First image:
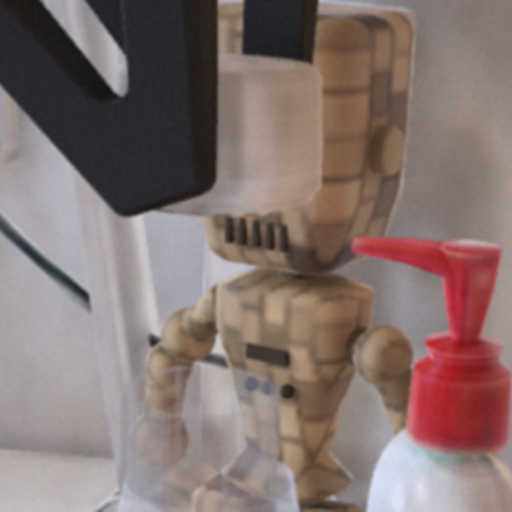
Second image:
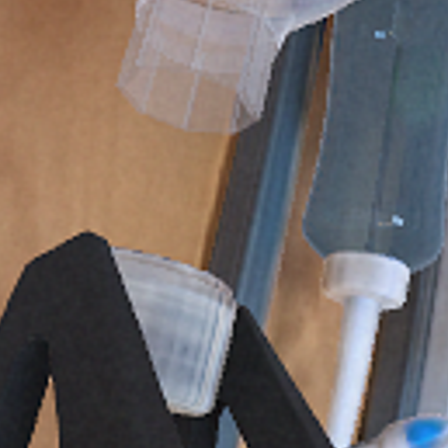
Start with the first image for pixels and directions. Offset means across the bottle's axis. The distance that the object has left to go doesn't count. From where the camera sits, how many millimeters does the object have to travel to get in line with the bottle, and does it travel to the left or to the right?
1.4 mm, to the left
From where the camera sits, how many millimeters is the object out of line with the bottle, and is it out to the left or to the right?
1.4 mm, to the right
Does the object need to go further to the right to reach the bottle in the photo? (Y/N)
N
